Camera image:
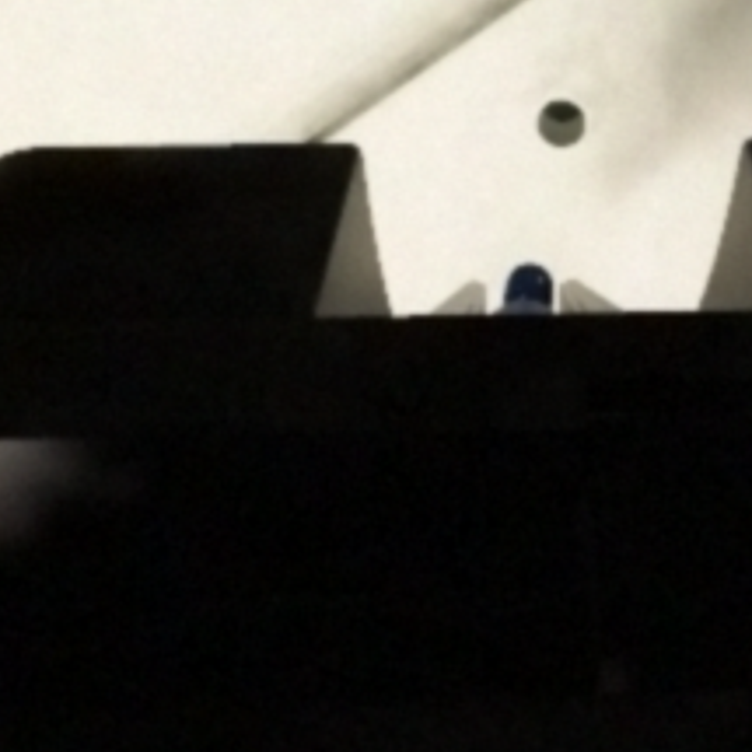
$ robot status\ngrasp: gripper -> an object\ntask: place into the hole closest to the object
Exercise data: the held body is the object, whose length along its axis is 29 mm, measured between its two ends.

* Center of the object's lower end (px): [529, 286]
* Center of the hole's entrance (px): [561, 123]
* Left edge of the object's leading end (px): [505, 284]
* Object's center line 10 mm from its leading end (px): [527, 311]
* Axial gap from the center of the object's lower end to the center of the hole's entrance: 20 mm
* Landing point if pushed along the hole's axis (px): [534, 235]

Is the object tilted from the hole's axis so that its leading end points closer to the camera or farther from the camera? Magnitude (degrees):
Farther, 5.3°

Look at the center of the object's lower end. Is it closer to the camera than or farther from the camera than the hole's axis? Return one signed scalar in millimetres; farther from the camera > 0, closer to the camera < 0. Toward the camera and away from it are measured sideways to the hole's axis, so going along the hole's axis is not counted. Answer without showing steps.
22

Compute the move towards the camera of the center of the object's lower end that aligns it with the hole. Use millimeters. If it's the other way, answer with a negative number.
22
